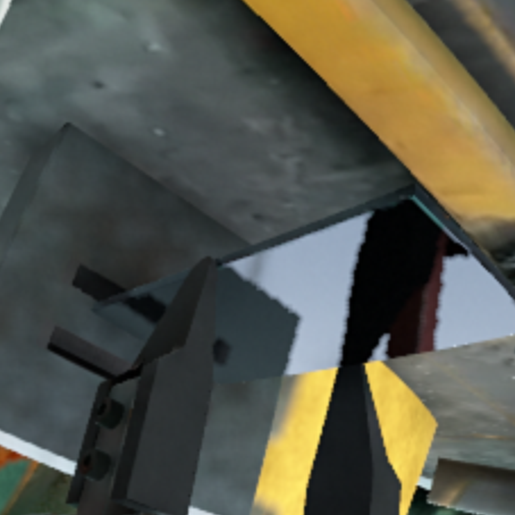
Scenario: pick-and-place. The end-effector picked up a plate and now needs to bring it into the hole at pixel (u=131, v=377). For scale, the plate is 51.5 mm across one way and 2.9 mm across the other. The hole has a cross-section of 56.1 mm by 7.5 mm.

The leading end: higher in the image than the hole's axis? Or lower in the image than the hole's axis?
higher
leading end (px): [159, 346]
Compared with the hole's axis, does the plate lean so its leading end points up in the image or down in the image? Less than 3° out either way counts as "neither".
neither
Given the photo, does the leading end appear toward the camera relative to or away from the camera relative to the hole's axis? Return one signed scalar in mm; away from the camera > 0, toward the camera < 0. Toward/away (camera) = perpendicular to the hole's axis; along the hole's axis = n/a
11.9
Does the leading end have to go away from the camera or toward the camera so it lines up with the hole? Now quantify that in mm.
toward, 11.9 mm
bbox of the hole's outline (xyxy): [46, 324, 205, 422]
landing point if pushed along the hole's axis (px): [158, 347]
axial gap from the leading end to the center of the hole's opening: 0.5 mm
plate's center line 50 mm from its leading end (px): [273, 321]
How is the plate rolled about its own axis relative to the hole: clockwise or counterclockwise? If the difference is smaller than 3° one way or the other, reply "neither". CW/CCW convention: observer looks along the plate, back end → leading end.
neither
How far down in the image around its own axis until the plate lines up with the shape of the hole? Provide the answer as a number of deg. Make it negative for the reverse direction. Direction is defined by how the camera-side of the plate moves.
1.5
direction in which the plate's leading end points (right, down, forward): [-0.59, 0.28, 0.75]
